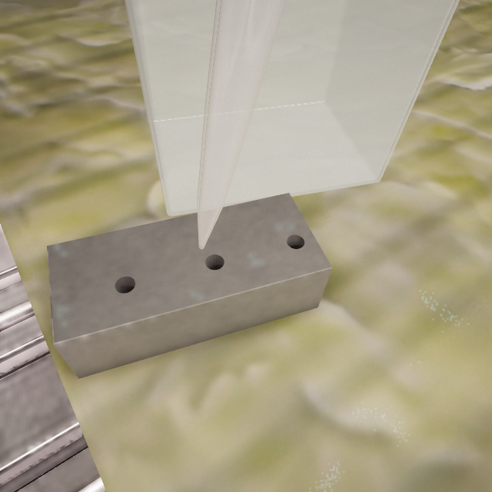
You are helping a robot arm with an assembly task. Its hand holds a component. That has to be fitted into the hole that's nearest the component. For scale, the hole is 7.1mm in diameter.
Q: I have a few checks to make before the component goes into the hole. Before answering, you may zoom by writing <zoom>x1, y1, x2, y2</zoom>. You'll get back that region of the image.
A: <zoom>140, 180, 250, 290</zoom>
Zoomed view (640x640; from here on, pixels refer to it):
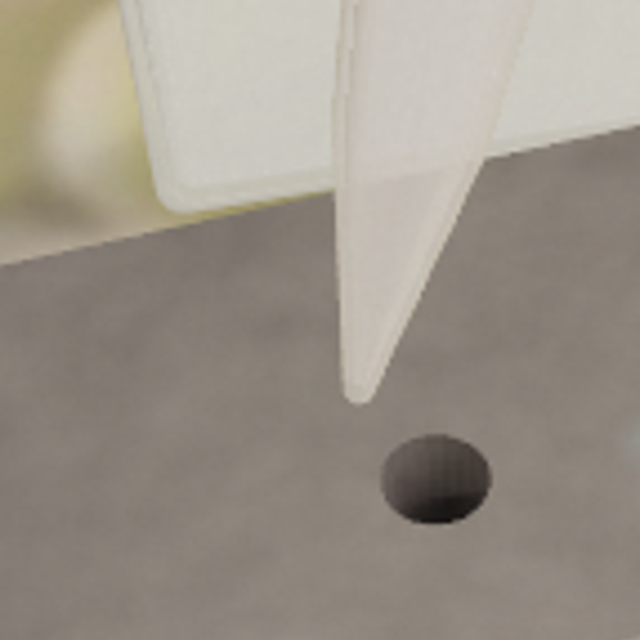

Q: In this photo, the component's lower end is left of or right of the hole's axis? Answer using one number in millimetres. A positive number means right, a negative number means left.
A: -4.7

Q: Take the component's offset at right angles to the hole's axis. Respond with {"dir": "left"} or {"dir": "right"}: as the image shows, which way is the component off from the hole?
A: {"dir": "left"}

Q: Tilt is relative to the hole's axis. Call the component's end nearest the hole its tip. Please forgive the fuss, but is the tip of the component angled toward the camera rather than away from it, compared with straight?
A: No

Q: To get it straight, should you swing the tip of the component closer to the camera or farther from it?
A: closer

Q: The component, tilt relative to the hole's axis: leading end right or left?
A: Left

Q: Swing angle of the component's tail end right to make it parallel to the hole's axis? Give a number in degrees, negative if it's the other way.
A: -6

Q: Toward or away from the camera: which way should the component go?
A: Toward the camera
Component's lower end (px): [358, 389]
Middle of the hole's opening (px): [435, 479]
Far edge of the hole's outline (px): [432, 434]
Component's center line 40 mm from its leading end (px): [419, 84]
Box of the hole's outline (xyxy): [379, 435, 490, 525]
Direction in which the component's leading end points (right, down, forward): [-0.18, 0.39, 0.90]
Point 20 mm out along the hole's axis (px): [430, 275]
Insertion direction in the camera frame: [-0.04, 0.62, 0.78]

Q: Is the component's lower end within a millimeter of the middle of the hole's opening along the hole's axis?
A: Yes
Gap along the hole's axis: 0.3 mm
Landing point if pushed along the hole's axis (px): [358, 392]
